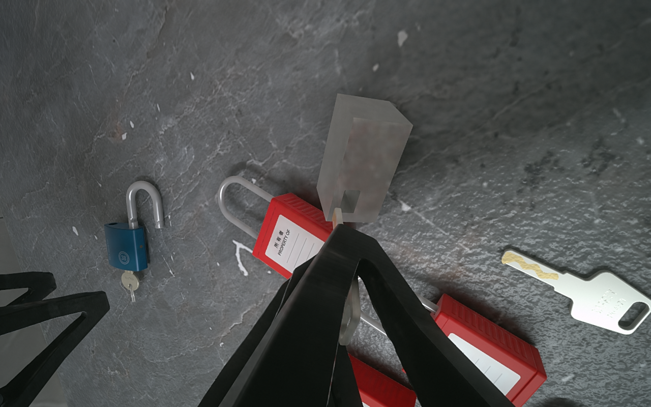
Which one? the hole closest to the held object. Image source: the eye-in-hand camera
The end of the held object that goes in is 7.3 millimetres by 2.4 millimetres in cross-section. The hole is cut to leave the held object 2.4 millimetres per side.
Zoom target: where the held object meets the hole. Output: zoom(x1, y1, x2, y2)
zoom(280, 180, 380, 280)
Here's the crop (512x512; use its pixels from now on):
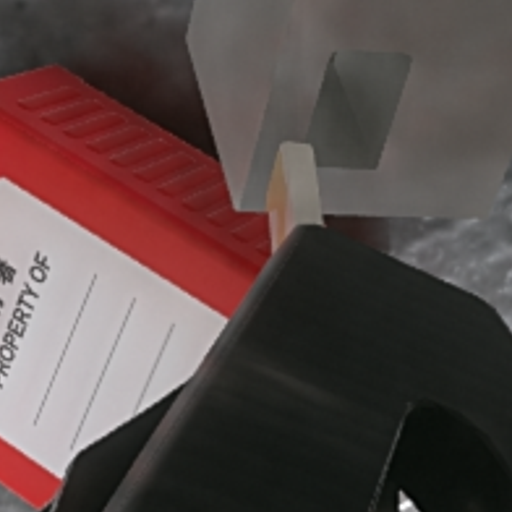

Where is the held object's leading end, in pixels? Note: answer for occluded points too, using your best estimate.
(287,164)

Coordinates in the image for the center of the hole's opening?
(355,111)

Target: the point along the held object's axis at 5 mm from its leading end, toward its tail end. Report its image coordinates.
(292,206)

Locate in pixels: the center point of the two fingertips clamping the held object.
(241,436)

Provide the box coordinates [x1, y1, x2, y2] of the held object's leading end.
[264, 129, 311, 198]

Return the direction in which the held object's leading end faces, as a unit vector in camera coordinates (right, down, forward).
[-0.04, -0.63, 0.78]

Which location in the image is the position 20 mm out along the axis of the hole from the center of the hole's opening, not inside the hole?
(424,280)

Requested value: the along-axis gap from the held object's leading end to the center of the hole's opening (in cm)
0.3 cm

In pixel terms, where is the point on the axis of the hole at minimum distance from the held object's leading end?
(363,132)

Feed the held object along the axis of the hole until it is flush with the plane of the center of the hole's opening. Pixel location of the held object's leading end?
(280,143)

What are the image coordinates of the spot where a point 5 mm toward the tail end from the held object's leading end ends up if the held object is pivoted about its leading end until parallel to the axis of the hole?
(301,205)

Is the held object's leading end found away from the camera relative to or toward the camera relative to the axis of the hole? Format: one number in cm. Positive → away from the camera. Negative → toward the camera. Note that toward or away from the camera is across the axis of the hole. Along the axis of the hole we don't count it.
0.0

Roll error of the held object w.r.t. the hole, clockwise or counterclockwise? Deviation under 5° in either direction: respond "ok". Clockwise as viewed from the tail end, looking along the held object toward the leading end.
ok
